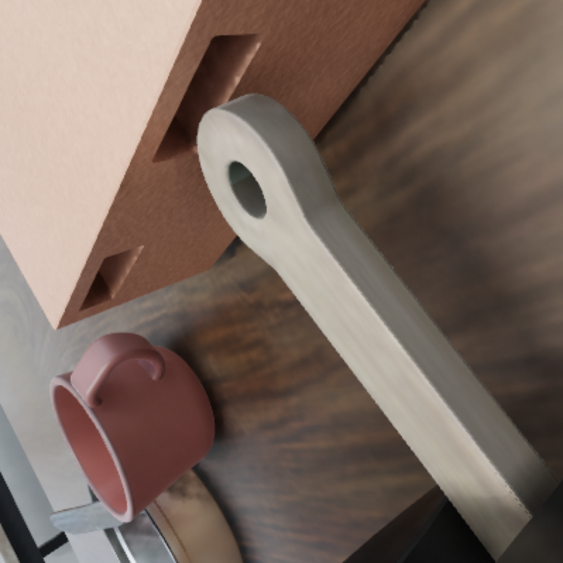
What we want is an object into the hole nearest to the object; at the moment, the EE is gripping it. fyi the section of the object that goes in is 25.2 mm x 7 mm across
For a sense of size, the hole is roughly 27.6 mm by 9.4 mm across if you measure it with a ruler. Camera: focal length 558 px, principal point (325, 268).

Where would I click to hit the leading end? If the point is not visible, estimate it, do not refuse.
(215, 119)
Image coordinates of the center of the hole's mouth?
(204, 103)
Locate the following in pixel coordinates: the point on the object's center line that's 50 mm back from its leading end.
(415, 380)
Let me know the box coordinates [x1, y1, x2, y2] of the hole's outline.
[150, 33, 266, 163]
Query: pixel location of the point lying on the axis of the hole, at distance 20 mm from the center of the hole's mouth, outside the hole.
(273, 211)
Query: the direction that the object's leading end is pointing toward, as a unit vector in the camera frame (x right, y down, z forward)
[-0.60, -0.79, 0.12]
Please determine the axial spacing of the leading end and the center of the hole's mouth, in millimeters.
1.9 mm
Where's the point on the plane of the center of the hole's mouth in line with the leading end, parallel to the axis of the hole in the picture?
(209, 110)
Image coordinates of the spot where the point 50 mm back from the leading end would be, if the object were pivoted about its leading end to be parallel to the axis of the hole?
(394, 396)
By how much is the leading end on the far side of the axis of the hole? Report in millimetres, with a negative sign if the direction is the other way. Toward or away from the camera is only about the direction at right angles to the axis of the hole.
2.5
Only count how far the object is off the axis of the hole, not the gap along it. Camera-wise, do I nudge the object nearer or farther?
nearer
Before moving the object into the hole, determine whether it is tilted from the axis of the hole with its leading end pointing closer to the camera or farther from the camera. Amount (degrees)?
closer, 1 degree
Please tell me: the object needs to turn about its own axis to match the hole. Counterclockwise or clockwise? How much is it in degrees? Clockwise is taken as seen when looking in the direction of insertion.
clockwise, 15 degrees
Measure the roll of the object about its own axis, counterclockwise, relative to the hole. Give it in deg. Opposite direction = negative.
15
